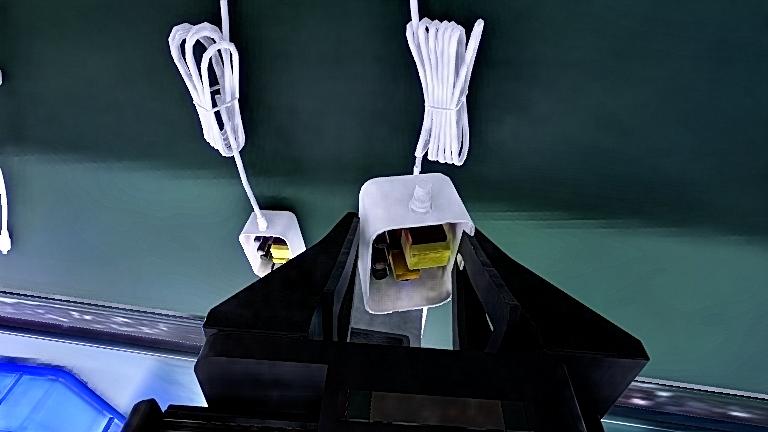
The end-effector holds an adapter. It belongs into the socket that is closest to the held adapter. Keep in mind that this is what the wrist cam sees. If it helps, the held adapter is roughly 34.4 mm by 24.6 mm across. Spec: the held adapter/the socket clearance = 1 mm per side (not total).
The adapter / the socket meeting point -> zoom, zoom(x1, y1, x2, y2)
zoom(270, 50, 600, 380)
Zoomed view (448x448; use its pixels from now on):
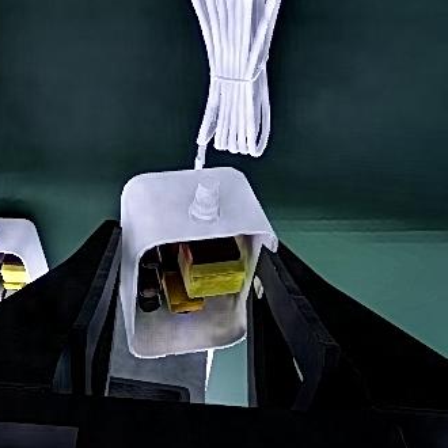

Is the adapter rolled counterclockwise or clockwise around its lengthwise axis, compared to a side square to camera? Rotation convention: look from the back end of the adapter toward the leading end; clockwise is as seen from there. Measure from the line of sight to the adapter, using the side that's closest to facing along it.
counterclockwise

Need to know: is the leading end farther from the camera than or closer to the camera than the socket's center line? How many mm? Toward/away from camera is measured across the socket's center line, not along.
0.2 mm closer

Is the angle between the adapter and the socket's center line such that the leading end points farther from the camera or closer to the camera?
farther

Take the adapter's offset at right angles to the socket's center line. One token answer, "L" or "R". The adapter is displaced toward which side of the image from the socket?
R

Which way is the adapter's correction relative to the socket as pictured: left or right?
Left

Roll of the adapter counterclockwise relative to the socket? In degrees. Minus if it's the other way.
18

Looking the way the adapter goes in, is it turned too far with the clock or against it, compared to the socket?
Against it

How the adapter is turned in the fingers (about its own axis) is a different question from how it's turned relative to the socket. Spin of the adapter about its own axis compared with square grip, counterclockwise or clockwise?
counterclockwise

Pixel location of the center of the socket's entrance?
(133, 417)

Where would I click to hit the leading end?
(178, 318)

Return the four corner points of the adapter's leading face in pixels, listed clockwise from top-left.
(124, 291), (214, 281), (236, 346), (138, 360)

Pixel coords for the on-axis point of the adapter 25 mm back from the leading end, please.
(187, 263)

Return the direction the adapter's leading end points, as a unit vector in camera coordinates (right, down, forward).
[-0.07, 0.70, 0.71]

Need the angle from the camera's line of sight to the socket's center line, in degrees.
28

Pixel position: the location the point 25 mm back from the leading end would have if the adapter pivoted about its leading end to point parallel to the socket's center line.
(188, 261)

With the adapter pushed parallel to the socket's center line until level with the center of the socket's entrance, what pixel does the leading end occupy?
(161, 421)

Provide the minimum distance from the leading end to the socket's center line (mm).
10.6
